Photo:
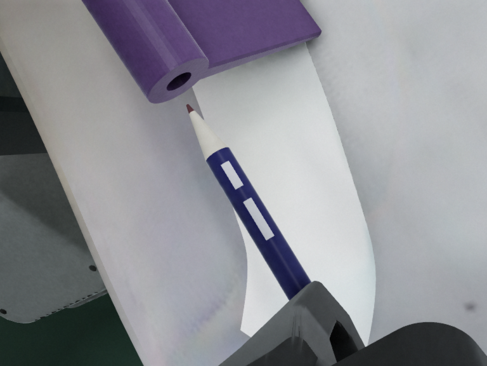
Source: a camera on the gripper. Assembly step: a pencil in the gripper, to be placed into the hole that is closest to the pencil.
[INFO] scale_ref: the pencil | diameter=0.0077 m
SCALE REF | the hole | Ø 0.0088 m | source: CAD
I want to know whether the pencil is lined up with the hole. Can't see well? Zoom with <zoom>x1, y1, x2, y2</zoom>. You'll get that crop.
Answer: <zoom>110, 20, 290, 200</zoom>
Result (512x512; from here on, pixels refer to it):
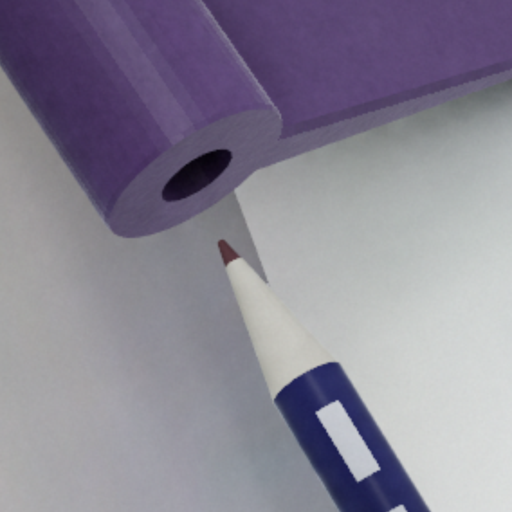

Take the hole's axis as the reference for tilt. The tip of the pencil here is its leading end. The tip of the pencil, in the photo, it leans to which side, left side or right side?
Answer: right

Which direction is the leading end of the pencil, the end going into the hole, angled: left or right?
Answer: right

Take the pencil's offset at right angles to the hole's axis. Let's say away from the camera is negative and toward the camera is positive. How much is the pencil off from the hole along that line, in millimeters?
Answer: +5.1 mm

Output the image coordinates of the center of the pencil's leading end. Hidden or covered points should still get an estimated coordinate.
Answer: [219, 240]

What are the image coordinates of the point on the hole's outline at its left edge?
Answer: [162, 199]

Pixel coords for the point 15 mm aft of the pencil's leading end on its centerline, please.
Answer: [293, 361]

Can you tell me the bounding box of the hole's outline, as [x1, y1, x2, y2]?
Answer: [161, 149, 231, 201]

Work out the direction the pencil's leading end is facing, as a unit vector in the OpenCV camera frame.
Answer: [-0.51, -0.83, 0.22]

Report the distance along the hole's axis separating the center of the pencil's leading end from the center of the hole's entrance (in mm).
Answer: 8.9

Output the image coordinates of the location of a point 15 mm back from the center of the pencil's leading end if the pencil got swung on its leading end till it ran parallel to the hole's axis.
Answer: [301, 360]

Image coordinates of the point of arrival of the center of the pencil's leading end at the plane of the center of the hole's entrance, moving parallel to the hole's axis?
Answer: [172, 170]
